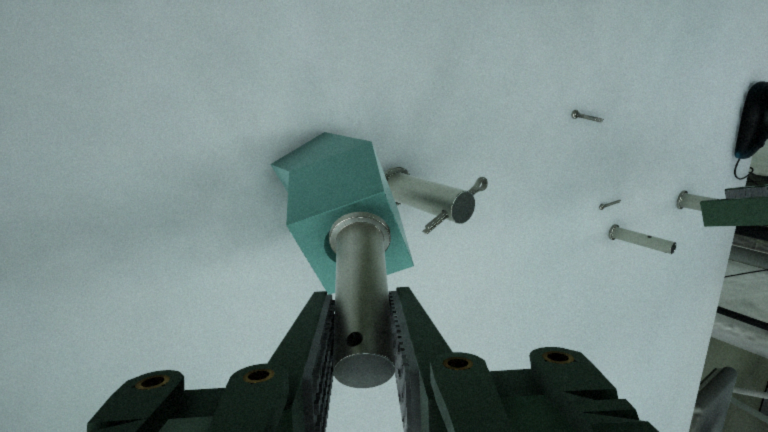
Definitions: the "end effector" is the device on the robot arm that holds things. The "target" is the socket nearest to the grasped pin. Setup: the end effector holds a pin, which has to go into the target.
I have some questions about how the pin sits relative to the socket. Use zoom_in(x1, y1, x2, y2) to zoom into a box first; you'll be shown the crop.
zoom_in(200, 142, 490, 432)
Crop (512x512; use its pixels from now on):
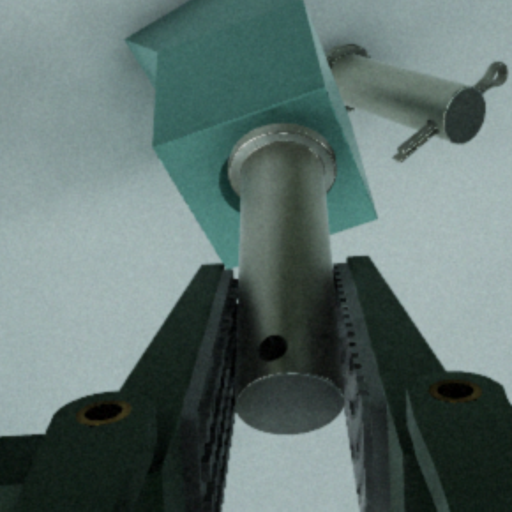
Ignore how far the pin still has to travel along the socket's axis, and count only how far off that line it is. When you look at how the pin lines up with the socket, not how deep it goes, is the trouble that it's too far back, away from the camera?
No
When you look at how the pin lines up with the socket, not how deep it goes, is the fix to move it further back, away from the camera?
Yes
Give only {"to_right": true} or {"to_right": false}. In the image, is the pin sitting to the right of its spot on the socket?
{"to_right": true}
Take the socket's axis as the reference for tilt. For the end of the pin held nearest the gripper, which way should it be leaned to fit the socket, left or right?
right
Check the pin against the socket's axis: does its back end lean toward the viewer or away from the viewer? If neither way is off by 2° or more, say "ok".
ok
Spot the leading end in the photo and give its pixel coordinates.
(282, 164)
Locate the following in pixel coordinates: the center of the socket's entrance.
(273, 179)
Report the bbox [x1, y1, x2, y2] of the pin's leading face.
[228, 121, 336, 203]
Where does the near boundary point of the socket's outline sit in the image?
(267, 136)
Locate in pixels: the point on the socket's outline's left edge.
(219, 187)
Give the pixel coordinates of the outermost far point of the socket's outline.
(279, 219)
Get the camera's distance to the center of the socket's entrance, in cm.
20.7 cm
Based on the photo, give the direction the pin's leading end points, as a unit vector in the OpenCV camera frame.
[-0.06, -0.61, 0.79]
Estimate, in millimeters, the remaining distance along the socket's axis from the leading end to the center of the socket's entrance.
9.5 mm
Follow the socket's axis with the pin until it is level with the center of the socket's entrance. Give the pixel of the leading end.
(278, 140)
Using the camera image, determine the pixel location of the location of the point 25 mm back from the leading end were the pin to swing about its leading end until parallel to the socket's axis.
(293, 237)
